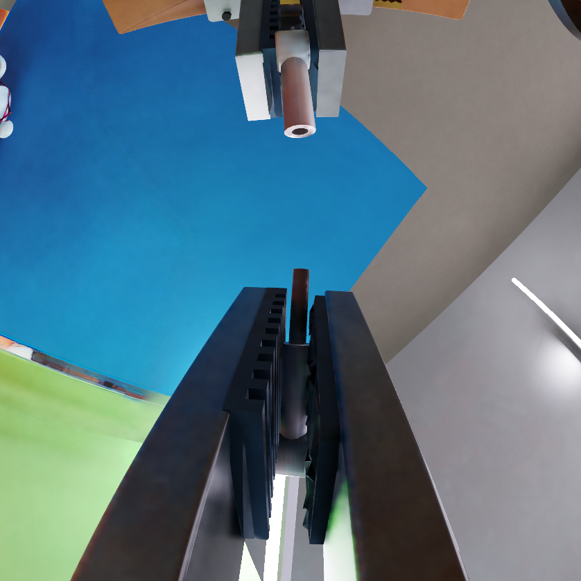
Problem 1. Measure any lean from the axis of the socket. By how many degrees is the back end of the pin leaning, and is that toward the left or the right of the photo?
5.8°, toward the left.

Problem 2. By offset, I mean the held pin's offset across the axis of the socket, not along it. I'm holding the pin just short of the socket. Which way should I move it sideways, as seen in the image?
Right.

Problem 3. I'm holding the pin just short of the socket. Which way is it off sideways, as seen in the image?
Left.

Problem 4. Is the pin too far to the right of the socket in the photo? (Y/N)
N

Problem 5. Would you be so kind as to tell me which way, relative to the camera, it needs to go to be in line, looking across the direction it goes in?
Toward the camera
